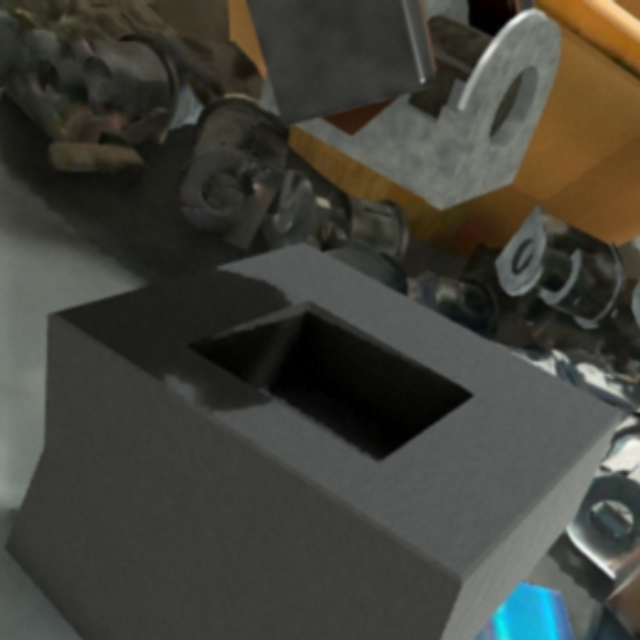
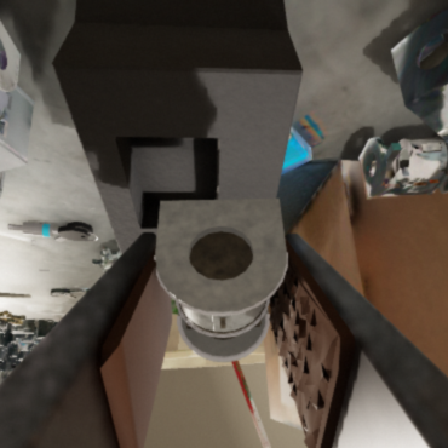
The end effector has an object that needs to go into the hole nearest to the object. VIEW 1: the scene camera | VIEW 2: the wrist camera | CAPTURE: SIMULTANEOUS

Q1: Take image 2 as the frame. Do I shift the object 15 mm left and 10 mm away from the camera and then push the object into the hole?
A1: No. Swing the object's rear end 5 degrees toward the camera, pivoting on its leading end. Roll it 3 degrees clockwise, as seen from its rear end. Then make that move, and slide it straight in.
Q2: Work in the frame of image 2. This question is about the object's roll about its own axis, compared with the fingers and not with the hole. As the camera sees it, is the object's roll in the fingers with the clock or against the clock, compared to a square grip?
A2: against the clock
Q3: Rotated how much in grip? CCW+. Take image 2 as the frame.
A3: +2°
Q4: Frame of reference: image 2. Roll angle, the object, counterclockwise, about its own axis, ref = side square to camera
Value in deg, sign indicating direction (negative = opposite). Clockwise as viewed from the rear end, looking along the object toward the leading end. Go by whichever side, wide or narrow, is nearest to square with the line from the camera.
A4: 0
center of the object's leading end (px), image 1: (392,146)
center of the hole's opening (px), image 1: (337,370)
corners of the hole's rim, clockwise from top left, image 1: (185,345), (307,299), (476,394), (376,464)
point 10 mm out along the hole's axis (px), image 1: (349,321)
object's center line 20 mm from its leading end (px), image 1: (429,29)
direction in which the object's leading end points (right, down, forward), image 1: [-0.33, 0.77, 0.55]
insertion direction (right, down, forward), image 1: [-0.27, 0.81, 0.51]
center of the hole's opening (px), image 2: (174,189)
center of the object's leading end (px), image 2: (221,245)
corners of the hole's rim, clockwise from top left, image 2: (114,136), (219,138), (218,228), (139,228)
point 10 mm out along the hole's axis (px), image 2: (172,208)
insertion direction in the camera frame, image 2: [-0.05, -0.84, 0.54]
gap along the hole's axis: 36 mm
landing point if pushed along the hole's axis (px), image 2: (217,167)
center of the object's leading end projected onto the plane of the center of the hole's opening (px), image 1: (348,324)
